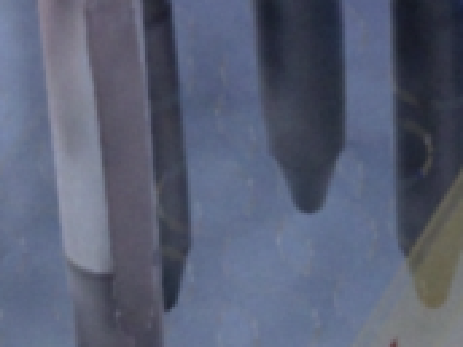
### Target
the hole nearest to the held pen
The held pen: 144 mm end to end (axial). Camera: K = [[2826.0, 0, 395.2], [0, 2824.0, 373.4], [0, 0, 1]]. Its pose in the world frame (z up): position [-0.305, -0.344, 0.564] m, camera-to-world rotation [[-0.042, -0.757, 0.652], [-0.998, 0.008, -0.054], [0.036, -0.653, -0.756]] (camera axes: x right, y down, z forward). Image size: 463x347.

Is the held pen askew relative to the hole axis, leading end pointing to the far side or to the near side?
far side

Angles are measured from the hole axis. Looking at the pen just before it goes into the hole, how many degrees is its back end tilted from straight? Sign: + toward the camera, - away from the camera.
+5°

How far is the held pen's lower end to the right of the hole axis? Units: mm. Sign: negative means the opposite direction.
-2.4

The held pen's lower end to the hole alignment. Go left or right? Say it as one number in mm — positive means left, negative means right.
-2.4

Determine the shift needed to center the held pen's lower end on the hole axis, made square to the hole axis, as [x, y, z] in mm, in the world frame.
[-0.8, -2.3, 0.0]

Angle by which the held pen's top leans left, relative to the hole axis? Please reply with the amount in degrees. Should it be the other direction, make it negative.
3

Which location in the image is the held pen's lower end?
(309, 206)

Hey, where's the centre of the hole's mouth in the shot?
(327, 233)

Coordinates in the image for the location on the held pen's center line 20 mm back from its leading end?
(303, 102)

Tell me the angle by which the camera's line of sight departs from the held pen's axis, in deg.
39

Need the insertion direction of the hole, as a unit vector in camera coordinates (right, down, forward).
[-0.04, 0.65, 0.76]

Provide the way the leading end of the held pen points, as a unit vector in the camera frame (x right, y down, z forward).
[0.02, 0.59, 0.81]

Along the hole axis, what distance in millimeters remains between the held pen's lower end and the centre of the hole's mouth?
4.0 mm

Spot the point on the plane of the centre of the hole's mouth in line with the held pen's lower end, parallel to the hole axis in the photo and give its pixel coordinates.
(309, 228)
